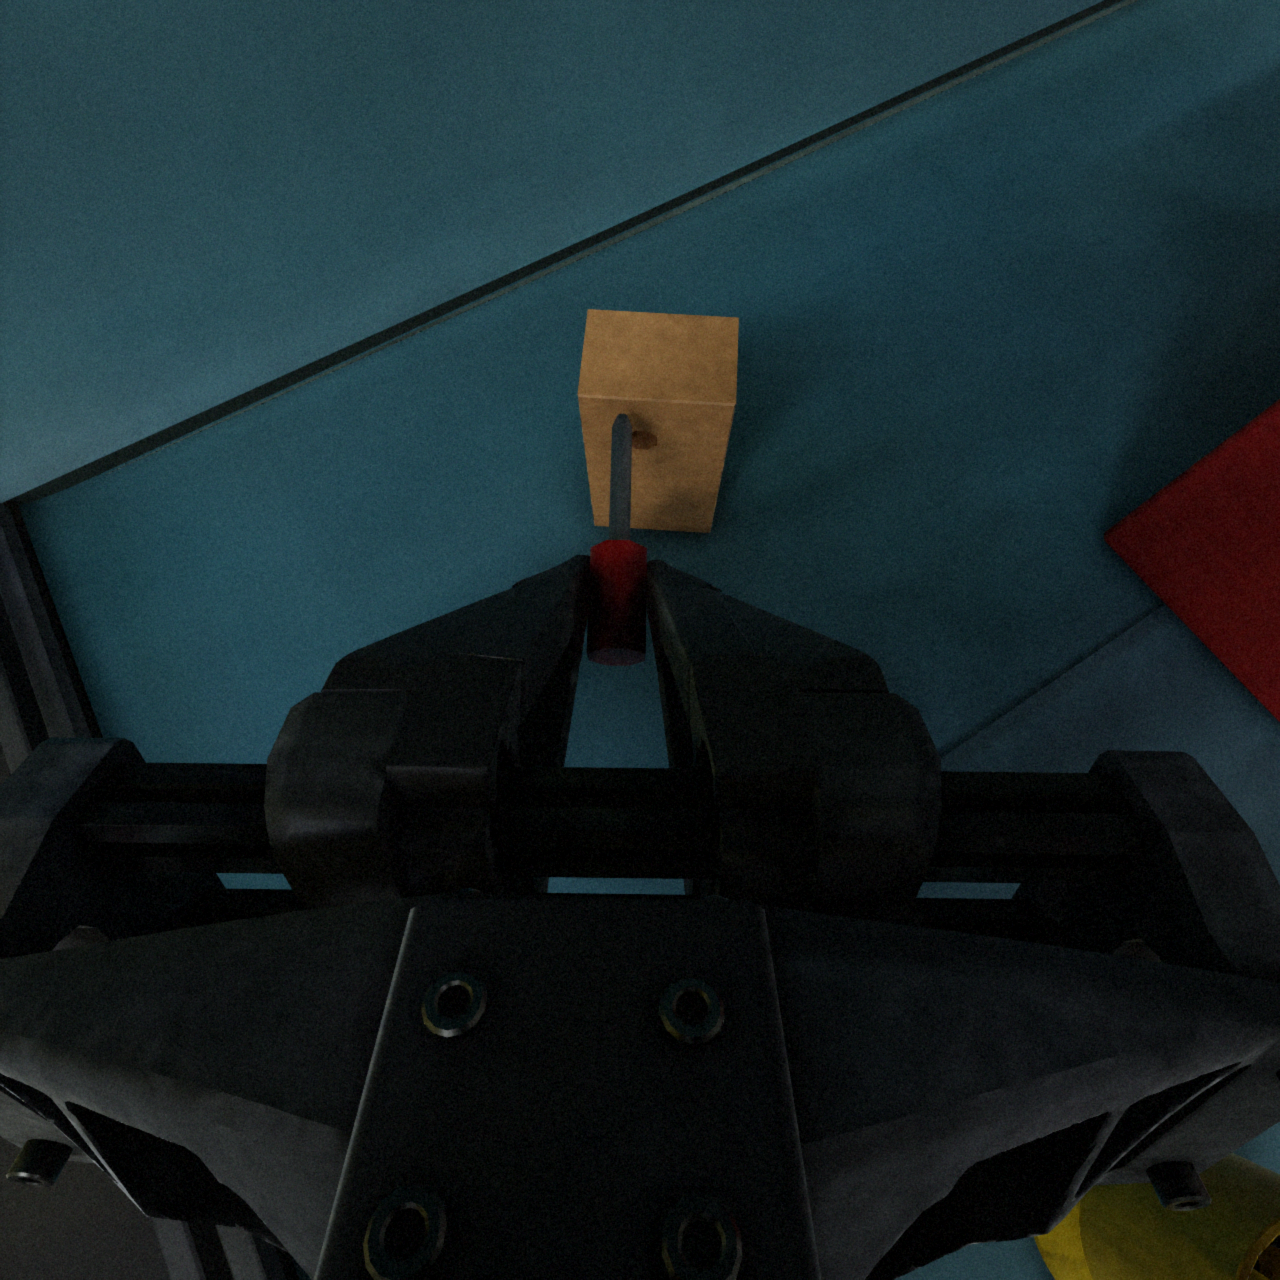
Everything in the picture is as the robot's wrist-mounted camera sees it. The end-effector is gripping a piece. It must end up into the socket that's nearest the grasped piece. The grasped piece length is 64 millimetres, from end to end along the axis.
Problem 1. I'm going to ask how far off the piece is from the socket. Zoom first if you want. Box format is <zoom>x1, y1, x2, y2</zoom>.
<zoom>430, 250, 710, 530</zoom>
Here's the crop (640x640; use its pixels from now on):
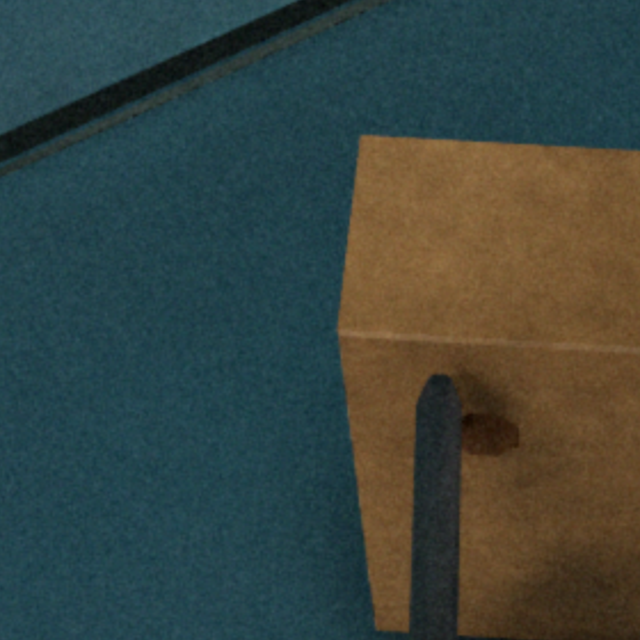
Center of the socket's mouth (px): [484, 435]
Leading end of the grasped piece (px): [439, 379]
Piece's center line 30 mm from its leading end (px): [433, 620]
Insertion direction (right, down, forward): [0.07, -0.94, 0.33]
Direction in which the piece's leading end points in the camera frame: [0.01, -0.94, 0.33]
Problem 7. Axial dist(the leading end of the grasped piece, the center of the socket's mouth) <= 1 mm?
No
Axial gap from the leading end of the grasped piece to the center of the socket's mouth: 4.1 mm
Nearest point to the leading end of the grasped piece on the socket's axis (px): [482, 464]
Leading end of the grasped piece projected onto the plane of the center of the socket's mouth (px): [442, 347]
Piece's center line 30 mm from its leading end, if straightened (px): [417, 620]
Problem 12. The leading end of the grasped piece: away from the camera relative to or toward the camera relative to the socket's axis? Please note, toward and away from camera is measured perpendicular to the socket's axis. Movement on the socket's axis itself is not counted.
Toward
